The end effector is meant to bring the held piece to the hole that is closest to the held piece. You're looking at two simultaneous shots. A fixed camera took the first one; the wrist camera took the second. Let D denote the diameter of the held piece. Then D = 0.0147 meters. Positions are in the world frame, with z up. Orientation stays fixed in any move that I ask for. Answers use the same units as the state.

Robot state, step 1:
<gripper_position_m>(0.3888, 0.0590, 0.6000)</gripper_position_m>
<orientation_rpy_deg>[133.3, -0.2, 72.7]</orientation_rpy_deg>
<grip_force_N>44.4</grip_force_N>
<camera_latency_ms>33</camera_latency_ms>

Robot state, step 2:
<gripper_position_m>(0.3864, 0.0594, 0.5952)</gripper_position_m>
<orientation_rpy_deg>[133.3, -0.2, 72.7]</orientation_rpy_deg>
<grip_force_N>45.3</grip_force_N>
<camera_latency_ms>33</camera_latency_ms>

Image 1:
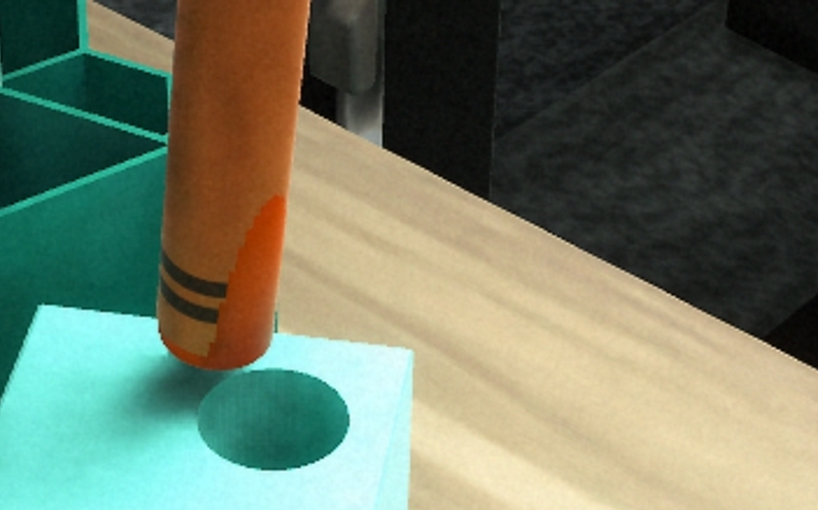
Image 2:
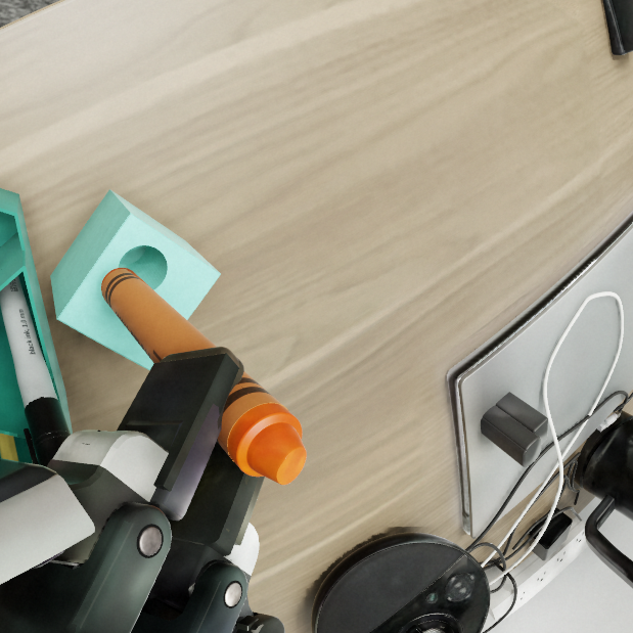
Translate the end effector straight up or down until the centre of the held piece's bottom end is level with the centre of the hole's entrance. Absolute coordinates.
(0.3864, 0.0594, 0.5876)
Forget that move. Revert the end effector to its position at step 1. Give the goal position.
(0.3888, 0.0590, 0.6000)
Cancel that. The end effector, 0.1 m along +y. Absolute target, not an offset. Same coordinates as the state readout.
(0.3864, 0.1594, 0.5952)
